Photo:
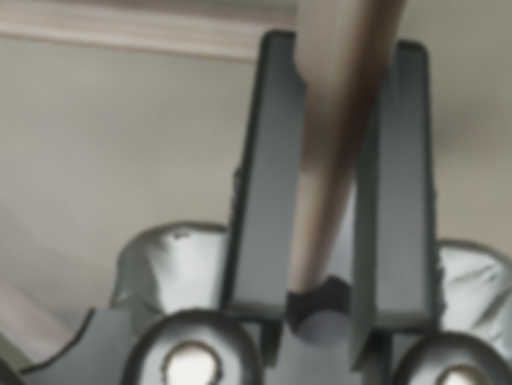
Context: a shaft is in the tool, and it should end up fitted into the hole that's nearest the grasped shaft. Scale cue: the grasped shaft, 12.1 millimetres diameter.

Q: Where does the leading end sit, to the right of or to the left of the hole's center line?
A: left
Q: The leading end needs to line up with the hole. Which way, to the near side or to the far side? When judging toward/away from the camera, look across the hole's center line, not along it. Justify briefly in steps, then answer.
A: Leading end at (299, 265), hole at (321, 308)
Gap along the axis ≈ 10.7 mm
Pushed straight in, it lands at (304, 290)
Its miss has a component of 21.4 px to the far side
Scale that way ≈ 4.35 px/mm
Offset = 21.4 / 4.35 = 4.9 mm
So: near side
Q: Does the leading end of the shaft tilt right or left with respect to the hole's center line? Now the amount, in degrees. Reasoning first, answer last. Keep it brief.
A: Leading end at (299, 265)
50 mm back along its center line: (324, 144)
If it were straight, that would be at (269, 107)
The difference has a component of 46.9 px right
At about 6.5 px/mm, that's 46.9 / 6.5 = 7.2 mm
Its rear end leans asin(7.2 / 50) = 8° that way, so its leading end points left
So: 8° left
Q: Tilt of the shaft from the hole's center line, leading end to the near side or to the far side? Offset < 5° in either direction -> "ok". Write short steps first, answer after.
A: Leading end at (299, 265)
50 mm back along its center line: (324, 144)
If it were straight, that would be at (269, 107)
The difference has a component of 41.2 px to the near side
At about 4.96 px/mm, that's 41.2 / 4.96 = 8.3 mm
Its rear end leans asin(8.3 / 50) = 10° that way, so its leading end points to the far side
So: far side
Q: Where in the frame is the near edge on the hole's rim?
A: (328, 345)
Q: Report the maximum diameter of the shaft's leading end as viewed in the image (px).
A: 59
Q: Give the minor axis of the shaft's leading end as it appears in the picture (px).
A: 57
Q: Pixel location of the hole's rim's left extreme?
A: (284, 316)
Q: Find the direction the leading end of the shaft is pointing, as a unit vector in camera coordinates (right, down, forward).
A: [-0.13, 0.60, 0.79]
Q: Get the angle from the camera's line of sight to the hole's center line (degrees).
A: 26
